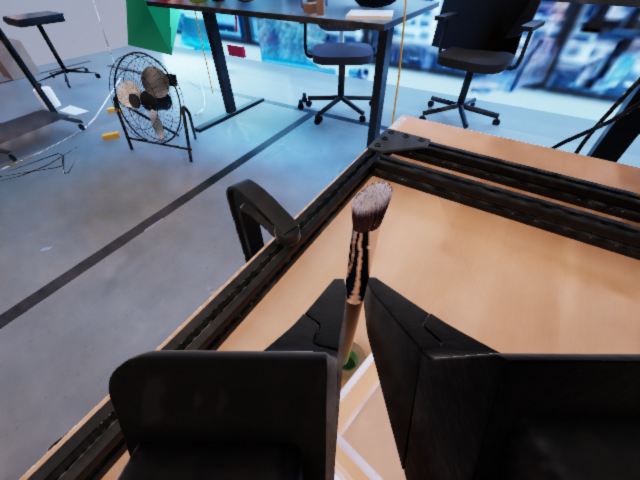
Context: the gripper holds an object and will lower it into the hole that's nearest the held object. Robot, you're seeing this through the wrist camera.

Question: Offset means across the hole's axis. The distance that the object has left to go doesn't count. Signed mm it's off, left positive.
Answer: 2.7 mm
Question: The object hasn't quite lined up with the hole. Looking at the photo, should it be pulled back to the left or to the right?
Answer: It should be pulled back to the right.
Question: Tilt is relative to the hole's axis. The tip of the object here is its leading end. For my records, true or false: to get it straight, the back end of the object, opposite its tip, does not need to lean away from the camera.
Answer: False
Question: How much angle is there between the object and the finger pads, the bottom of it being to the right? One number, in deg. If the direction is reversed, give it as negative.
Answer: 0
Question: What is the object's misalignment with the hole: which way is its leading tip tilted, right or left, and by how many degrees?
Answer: Left, 2 degrees
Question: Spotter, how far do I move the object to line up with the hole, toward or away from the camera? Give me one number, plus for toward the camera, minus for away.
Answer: -1.9 mm
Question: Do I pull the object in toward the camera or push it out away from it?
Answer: Push it out away from the camera, 1.9 mm.
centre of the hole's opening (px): (346, 359)
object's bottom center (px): (342, 360)
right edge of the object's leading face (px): (347, 361)
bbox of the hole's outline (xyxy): [336, 349, 356, 369]
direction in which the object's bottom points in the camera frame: [0.00, 0.62, 0.78]
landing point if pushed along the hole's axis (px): (342, 361)
